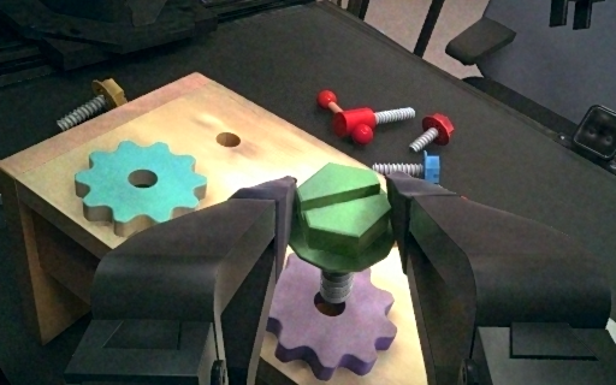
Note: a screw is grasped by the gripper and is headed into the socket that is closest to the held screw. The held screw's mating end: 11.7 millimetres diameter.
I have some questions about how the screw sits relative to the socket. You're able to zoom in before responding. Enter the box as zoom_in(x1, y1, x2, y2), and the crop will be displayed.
zoom_in(270, 200, 410, 340)
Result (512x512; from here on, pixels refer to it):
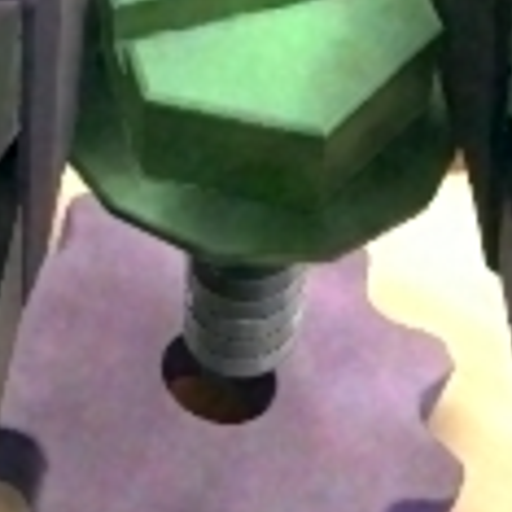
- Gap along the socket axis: 4.0 mm
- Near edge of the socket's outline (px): [202, 418]
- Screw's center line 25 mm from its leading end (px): [245, 206]
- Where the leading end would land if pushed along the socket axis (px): [226, 356]
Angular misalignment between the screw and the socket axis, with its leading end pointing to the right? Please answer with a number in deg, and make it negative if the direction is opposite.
+8
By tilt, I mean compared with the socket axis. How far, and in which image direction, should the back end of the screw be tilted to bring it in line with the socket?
8° to the right
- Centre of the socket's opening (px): [219, 374]
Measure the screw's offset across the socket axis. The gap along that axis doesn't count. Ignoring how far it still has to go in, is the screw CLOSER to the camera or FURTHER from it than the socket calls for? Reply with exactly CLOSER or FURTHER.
FURTHER
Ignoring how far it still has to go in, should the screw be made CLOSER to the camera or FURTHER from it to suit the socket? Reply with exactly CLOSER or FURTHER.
CLOSER
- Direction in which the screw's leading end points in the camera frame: [0.01, 0.60, 0.80]
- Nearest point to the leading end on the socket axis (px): [228, 349]
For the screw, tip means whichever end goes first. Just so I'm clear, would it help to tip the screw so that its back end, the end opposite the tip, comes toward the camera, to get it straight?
No
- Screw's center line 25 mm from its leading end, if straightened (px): [301, 166]
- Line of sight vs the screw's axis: 27°
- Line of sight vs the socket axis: 40°
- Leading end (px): [235, 332]
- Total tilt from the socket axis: 17°
